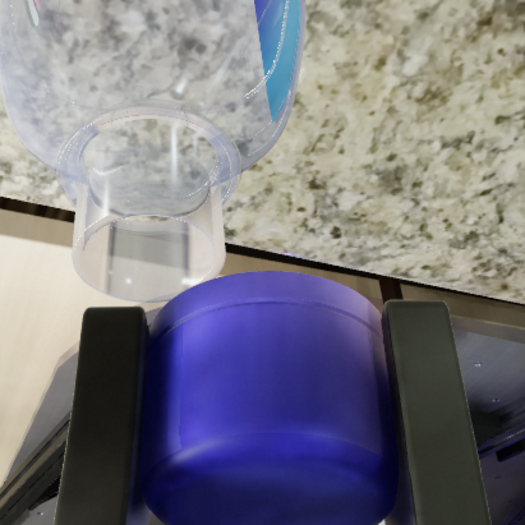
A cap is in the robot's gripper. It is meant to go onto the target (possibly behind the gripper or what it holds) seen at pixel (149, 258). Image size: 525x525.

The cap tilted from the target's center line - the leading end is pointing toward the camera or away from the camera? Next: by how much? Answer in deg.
0 degrees
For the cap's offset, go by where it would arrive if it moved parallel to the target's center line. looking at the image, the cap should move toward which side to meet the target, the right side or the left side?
the left side
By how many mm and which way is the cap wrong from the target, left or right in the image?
16.7 mm right
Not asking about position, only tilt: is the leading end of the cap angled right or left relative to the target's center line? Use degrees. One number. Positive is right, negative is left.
+3
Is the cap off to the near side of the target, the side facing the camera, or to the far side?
near
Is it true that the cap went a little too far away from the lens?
No
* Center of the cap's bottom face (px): (267,342)
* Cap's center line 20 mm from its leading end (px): (271,495)
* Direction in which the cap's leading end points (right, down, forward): [0.01, -0.70, 0.72]
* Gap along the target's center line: 26.9 mm
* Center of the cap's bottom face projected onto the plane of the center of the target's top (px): (252,188)
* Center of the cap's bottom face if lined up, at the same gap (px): (146,410)
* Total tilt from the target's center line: 3 degrees
